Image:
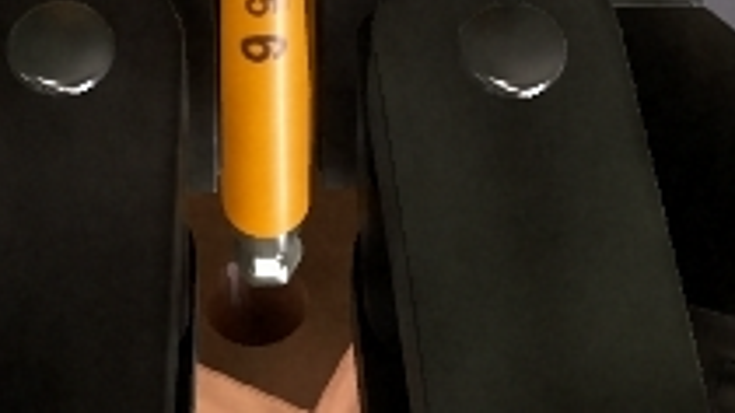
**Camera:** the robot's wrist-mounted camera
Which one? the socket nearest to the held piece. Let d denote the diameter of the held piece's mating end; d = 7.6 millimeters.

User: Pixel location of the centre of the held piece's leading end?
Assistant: (267, 262)
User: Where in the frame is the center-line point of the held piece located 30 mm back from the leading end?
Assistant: (264, 90)
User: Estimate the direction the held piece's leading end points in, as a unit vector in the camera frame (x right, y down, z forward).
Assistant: [0.03, 0.63, 0.78]
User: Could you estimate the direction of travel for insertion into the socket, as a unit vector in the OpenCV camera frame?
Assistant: [0.04, 0.74, 0.68]
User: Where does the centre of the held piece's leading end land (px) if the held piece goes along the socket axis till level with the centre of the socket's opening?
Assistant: (271, 368)
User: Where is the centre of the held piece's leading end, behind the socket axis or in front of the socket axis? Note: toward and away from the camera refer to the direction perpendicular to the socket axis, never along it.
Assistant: in front
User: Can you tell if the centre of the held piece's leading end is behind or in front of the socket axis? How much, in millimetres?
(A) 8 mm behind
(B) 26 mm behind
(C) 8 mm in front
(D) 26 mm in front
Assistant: C
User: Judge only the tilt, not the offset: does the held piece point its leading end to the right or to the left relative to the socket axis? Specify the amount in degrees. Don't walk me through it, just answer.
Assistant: left, 0.6 degrees
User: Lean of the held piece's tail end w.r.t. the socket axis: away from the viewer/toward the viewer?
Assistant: toward
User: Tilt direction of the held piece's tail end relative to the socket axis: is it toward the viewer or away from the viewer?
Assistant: toward
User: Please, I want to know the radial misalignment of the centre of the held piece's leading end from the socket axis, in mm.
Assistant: 8 mm
